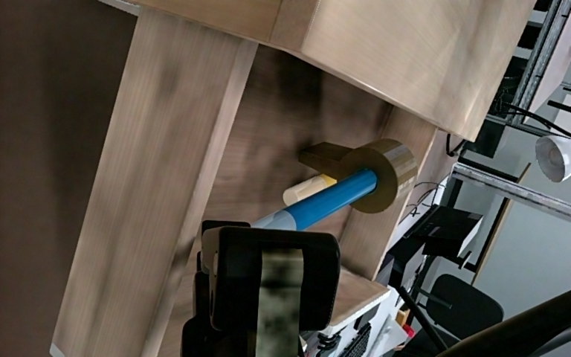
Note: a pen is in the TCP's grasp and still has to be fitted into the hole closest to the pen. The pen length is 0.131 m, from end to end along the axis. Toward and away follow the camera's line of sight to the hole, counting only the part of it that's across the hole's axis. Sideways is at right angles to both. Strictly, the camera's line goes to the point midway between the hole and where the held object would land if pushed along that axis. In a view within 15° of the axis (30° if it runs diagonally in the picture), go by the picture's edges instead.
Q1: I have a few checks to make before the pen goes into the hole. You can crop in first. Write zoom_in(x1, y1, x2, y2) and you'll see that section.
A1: zoom_in(310, 130, 410, 230)
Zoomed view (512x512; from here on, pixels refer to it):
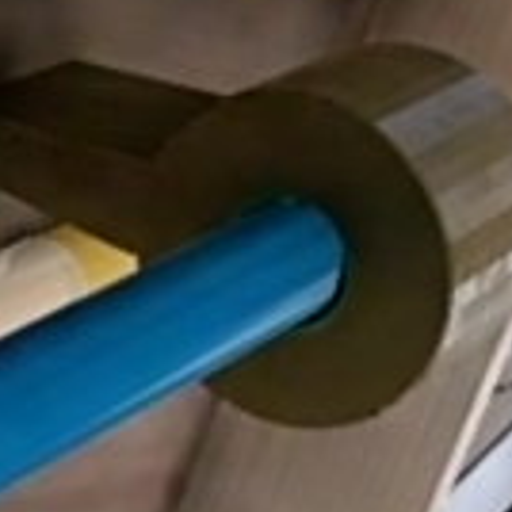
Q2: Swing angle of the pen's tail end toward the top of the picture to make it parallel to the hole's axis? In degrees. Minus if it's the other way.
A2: -1
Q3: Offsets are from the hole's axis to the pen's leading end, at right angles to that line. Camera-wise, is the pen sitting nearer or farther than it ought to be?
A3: nearer
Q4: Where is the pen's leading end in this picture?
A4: (301, 251)
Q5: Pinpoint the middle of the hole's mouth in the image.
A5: (285, 263)
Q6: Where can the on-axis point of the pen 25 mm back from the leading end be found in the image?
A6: (204, 302)
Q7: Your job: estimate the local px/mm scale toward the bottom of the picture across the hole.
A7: 7.6
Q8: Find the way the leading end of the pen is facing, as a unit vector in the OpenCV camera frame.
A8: [0.61, -0.25, 0.75]
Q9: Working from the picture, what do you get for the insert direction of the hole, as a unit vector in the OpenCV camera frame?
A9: [0.59, -0.25, 0.77]
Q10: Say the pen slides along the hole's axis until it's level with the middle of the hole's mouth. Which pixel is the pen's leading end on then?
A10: (310, 245)
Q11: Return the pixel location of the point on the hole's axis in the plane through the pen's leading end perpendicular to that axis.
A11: (275, 268)
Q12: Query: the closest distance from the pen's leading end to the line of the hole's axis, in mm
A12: 4.7
